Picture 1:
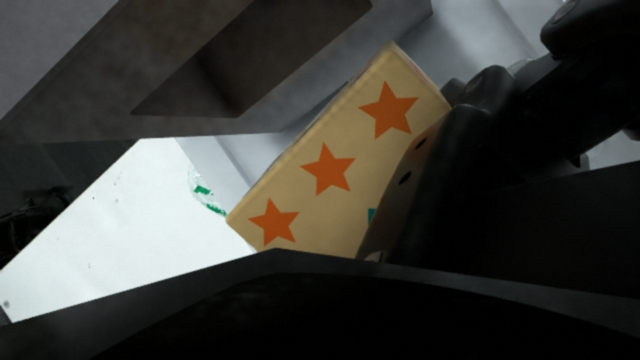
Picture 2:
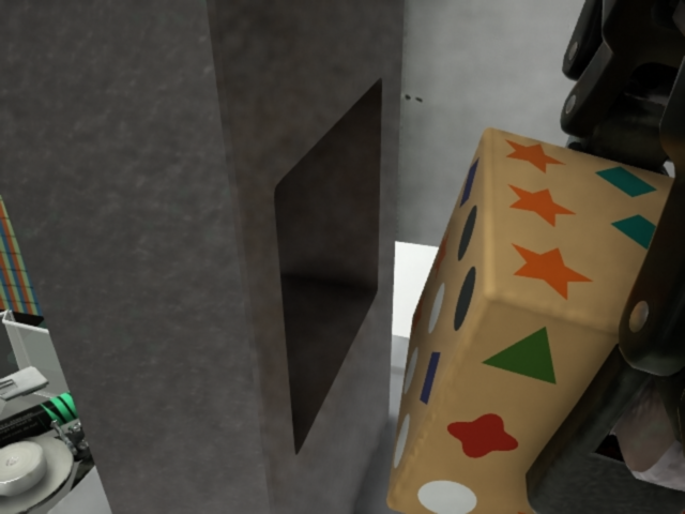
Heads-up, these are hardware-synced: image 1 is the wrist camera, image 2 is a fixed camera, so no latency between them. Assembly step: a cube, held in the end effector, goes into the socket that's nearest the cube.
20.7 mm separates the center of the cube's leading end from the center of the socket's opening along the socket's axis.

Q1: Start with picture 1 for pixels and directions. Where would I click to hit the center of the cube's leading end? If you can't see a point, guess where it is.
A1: (316, 117)
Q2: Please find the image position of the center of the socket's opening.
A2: (269, 52)
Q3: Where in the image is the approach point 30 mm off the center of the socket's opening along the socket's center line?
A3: (332, 142)
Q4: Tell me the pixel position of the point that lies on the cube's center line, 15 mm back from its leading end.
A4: (354, 154)
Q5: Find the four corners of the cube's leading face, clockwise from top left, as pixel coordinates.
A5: (390, 38), (389, 46), (221, 221), (274, 158)
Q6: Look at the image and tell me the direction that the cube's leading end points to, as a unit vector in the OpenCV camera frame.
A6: [-0.72, -0.68, -0.12]
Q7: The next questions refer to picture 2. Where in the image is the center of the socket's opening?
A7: (341, 255)
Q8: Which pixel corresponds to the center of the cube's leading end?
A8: (436, 308)
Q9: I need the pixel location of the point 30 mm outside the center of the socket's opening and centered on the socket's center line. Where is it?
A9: (487, 280)
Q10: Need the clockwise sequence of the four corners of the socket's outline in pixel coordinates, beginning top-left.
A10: (382, 75), (377, 291), (295, 459), (273, 188)
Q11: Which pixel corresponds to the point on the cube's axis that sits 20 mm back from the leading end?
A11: (531, 335)
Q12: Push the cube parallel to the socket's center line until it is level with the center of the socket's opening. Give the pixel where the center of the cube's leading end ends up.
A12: (340, 290)
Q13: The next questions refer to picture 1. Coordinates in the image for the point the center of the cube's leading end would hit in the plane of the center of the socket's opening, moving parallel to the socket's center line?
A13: (276, 59)
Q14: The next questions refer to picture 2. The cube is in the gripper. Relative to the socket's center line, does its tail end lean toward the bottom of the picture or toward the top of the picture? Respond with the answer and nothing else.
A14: down
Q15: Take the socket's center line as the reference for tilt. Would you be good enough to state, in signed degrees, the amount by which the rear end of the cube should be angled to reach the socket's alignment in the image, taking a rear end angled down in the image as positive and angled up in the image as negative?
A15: -6°
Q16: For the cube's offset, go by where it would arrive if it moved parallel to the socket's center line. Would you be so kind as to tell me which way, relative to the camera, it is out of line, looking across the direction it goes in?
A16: Away from the camera
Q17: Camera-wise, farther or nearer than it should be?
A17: Farther
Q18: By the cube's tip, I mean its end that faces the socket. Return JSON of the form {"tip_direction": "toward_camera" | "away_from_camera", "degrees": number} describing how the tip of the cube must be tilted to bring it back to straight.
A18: {"tip_direction": "away_from_camera", "degrees": 15}
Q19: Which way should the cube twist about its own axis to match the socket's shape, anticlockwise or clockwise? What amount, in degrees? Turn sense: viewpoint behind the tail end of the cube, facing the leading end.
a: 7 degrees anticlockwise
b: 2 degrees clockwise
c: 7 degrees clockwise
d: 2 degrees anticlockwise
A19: b
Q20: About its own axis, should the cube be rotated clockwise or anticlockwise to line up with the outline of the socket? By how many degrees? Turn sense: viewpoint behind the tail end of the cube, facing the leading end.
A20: 2 degrees clockwise
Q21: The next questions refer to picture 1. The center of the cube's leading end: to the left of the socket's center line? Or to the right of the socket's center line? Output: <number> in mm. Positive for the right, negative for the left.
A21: +0.5
